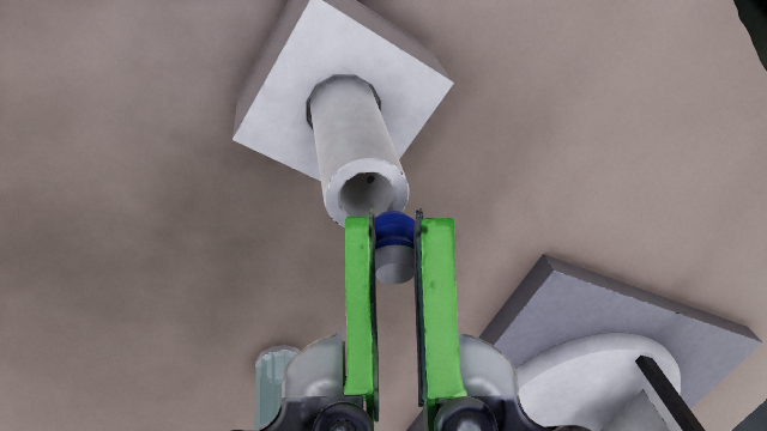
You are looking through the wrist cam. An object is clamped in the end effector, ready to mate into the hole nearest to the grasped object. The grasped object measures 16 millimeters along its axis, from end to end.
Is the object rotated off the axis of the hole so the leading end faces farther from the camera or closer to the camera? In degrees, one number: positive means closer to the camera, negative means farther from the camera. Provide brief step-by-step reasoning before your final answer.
If it were straight, the object would be seen about 36° from end-on
It's seen about 52° from end-on
Its tail end leans 52 - 36 = 16° farther from the camera, so its leading end points closer to the camera
Final answer: 16
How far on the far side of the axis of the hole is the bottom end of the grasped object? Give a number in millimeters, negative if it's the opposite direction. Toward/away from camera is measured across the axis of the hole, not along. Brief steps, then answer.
Leading end at x=392, y=222, hole at x=367, y=197
Gap along the axis ≈ 2.2 mm
Pushed straight in, it lands at x=390, y=217
Its miss has a component of 25.9 px farther from the camera
Scale that way ≈ 3.18 px/mm
Offset = 25.9 / 3.18 = 8.1 mm
Final answer: 8.1
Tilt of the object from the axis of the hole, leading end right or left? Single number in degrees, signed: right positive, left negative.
11
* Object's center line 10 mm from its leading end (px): x=394, y=253
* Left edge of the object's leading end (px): x=370, y=224
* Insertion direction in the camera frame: [-0.16, -0.55, 0.82]
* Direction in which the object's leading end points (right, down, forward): [-0.03, -0.78, 0.62]
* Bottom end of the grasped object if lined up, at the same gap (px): x=368, y=201
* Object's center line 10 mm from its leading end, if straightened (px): x=399, y=244
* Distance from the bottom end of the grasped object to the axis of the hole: 9.3 mm
